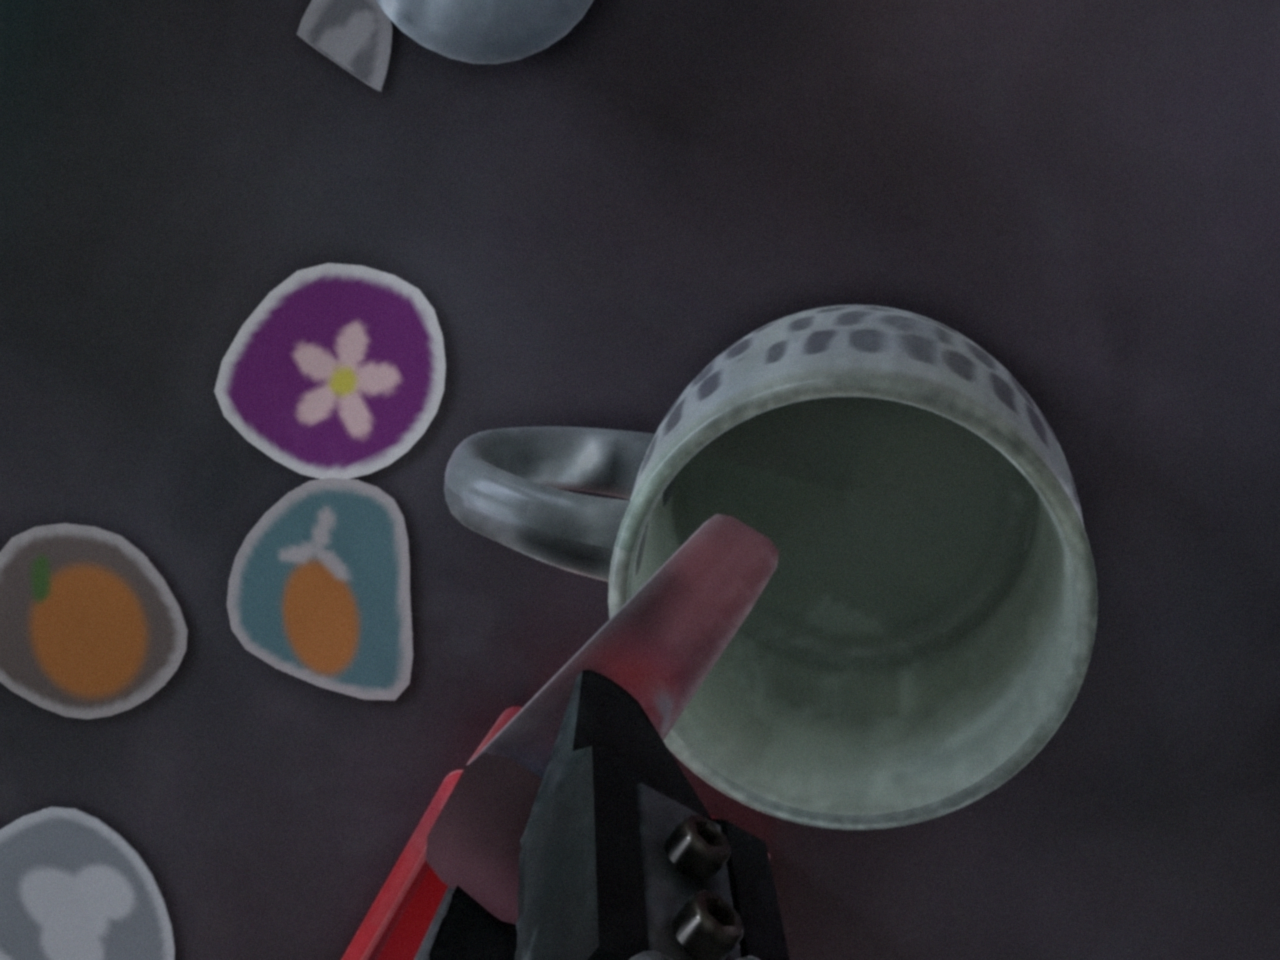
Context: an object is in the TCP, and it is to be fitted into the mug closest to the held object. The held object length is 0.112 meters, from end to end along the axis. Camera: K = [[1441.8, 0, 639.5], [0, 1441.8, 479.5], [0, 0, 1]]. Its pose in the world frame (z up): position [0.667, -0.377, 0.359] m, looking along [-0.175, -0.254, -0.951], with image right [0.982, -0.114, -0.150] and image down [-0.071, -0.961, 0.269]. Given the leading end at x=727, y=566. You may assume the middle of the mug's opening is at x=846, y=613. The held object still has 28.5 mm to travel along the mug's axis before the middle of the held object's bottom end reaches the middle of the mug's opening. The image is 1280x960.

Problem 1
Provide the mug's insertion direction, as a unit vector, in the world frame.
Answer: [0.00, 0.00, -1.00]
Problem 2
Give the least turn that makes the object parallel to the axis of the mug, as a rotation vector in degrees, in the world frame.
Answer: [5, 6, 0]
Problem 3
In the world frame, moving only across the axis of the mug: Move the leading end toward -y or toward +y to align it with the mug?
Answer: -y
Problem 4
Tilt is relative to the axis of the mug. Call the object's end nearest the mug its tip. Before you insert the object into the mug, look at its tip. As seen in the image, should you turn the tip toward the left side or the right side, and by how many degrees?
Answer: The left side, 7 degrees
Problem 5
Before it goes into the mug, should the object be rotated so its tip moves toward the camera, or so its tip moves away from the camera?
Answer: It should be rotated so its tip moves toward the camera.
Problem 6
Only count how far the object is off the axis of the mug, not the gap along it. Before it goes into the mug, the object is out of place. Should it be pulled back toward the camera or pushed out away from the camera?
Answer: Pushed out
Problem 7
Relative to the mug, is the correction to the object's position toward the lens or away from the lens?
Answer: Away from the lens
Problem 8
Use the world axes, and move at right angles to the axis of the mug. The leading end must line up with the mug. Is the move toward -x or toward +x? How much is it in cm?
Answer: +x, 1.9 cm
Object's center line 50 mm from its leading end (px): x=657, y=653
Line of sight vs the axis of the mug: 21°
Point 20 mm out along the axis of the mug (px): x=845, y=652
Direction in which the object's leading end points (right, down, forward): [0.26, -0.19, 0.95]
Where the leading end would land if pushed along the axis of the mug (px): x=741, y=518
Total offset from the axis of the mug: 2.8 cm
